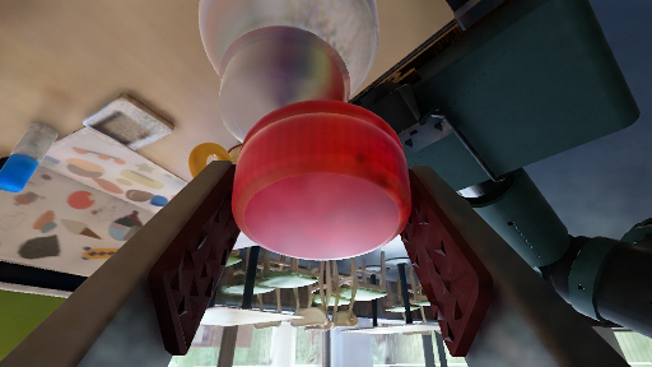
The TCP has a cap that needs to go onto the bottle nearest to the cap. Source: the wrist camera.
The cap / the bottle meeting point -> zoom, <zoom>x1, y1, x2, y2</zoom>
<zoom>180, 0, 520, 340</zoom>
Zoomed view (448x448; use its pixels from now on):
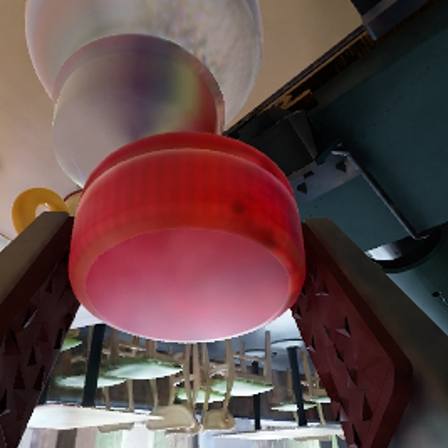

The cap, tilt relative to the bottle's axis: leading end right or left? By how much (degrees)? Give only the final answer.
right, 1 degree

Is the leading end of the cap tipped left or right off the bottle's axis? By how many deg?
right, 1 degree

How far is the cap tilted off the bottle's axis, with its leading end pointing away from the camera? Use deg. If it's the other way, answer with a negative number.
10

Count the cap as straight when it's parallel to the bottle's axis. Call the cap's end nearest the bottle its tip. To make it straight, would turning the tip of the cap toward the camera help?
Yes
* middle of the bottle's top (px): (136, 158)
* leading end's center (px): (187, 220)
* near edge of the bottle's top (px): (134, 87)
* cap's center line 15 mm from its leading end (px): (187, 284)
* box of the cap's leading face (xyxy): [80, 130, 294, 280]
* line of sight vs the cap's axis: 47 degrees
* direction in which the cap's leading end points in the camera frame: [0.00, -0.76, 0.65]

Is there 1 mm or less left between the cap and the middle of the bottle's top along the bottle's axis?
no
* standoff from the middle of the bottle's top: 16.5 mm
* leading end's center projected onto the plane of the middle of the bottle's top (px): (188, 158)
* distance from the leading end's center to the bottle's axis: 11.3 mm
